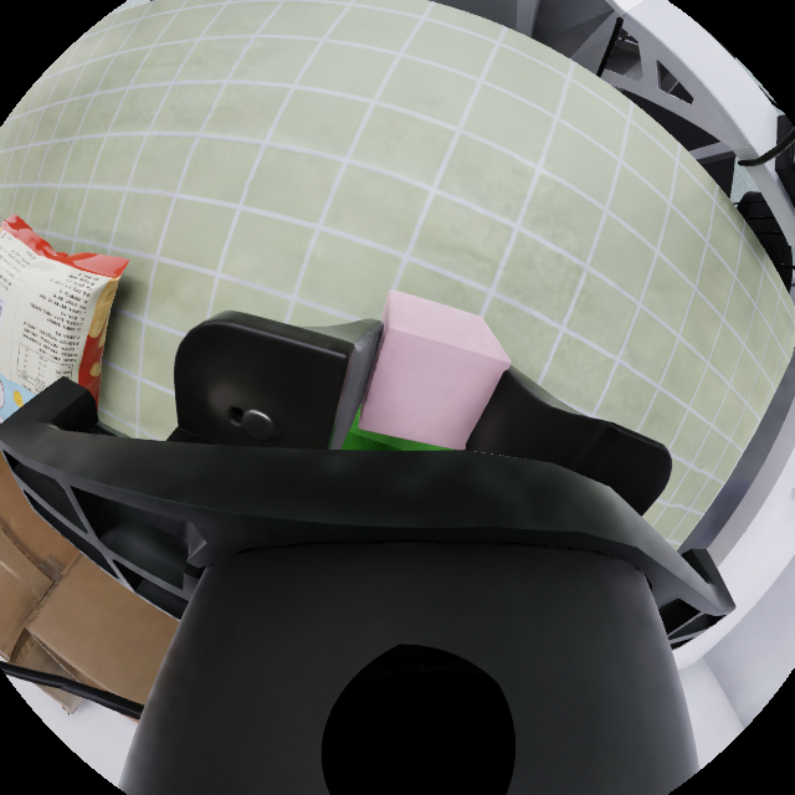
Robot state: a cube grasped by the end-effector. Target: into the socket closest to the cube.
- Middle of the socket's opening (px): (376, 463)
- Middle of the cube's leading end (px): (410, 408)
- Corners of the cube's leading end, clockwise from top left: (365, 372), (449, 392), (464, 452), (357, 430)
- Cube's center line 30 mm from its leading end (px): (439, 332)
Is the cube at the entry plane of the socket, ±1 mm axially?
No
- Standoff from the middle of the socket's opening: 23.9 mm
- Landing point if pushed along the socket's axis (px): (386, 464)
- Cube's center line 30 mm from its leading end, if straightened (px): (443, 329)
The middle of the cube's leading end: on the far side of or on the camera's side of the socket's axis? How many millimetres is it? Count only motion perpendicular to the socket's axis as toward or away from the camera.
Far side, 2.7 mm
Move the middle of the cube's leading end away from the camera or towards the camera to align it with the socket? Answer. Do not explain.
Towards
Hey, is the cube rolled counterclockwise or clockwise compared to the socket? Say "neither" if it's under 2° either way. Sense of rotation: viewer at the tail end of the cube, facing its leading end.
Counterclockwise
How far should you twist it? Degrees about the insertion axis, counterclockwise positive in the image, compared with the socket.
-5
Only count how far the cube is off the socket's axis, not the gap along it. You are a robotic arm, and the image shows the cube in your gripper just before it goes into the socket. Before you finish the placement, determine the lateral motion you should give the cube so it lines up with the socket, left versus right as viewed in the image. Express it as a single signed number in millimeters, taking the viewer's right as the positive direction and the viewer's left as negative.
-3.5 mm
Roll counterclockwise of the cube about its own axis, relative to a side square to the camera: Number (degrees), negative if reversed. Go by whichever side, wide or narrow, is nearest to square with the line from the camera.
15
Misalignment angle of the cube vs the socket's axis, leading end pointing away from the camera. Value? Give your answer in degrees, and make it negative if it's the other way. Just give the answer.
15
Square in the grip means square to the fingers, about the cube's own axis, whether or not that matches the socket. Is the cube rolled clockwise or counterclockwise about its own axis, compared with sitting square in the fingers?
Counterclockwise
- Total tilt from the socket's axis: 15°
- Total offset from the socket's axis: 4.4 mm
